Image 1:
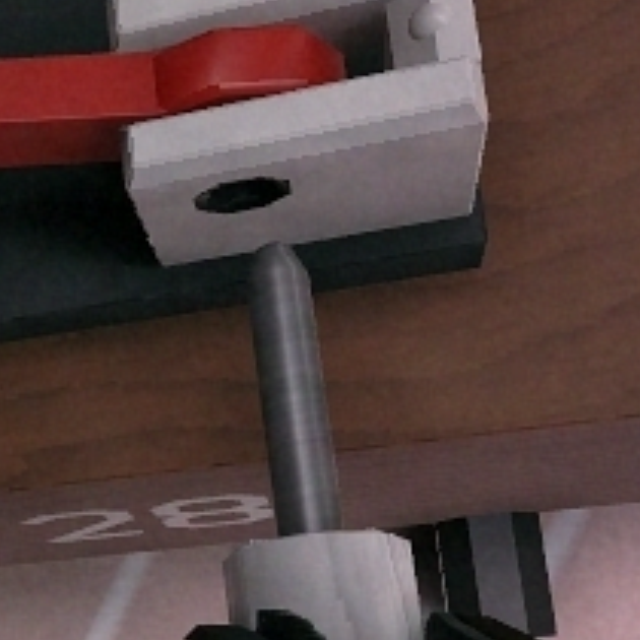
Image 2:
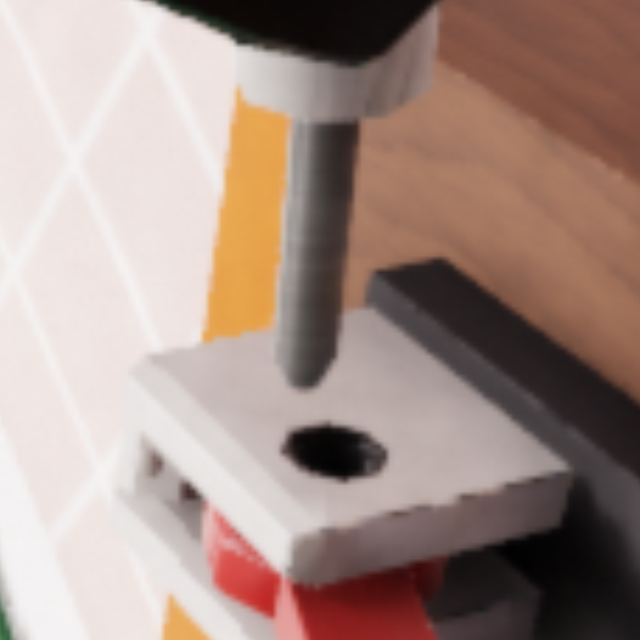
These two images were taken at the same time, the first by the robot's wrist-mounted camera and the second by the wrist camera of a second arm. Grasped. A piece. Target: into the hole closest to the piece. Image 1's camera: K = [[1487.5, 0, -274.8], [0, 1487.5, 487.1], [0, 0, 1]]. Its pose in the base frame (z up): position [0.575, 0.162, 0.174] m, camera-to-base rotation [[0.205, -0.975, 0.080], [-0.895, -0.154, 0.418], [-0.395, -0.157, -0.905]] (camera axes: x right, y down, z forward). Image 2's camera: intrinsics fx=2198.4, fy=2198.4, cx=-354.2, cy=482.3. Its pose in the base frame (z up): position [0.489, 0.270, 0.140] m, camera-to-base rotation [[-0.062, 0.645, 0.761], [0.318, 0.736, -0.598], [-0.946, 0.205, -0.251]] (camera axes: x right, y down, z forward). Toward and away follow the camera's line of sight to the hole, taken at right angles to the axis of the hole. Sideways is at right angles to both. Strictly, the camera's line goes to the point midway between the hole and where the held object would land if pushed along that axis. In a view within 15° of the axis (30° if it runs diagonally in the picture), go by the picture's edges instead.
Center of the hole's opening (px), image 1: (241, 195)
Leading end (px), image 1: (272, 246)
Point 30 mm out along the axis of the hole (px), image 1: (282, 534)
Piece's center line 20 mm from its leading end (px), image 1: (303, 475)
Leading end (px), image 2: (301, 383)
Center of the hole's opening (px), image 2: (334, 452)
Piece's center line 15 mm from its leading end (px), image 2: (316, 217)
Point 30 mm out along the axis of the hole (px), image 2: (397, 110)
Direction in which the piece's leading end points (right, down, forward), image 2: [0.10, 0.81, 0.57]
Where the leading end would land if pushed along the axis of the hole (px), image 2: (291, 446)
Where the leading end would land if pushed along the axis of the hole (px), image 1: (263, 179)
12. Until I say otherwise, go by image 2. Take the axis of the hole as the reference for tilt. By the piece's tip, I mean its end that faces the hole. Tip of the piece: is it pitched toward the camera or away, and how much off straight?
Away, 2°
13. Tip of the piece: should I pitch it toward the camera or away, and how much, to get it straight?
Toward, 2°
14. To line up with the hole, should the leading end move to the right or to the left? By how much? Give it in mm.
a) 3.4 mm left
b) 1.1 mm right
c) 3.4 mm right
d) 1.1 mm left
c
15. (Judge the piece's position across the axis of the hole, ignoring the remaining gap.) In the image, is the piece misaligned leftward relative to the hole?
Yes
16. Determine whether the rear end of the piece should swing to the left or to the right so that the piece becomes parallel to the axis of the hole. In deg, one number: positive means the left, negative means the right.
-4
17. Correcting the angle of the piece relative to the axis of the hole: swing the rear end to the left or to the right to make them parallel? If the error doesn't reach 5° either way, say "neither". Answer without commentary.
neither
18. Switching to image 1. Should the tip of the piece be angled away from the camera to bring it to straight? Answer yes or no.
no
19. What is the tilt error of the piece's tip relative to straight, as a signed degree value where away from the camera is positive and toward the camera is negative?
+4°
